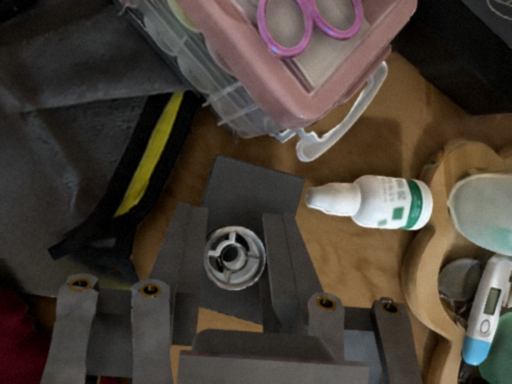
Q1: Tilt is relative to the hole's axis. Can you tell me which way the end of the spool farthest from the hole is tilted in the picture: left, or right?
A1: Right

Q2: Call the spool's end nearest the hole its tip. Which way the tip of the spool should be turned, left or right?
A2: It should be turned to the right.

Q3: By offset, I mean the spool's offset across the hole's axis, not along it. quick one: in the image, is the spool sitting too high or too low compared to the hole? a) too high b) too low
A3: a

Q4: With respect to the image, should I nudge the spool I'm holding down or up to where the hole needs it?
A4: down

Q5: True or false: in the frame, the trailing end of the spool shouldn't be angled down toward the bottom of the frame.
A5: False

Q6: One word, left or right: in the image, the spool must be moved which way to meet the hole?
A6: right

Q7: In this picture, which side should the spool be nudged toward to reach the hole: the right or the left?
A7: It should be nudged toward the right.

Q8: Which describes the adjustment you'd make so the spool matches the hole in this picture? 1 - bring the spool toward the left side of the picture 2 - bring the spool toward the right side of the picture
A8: 2
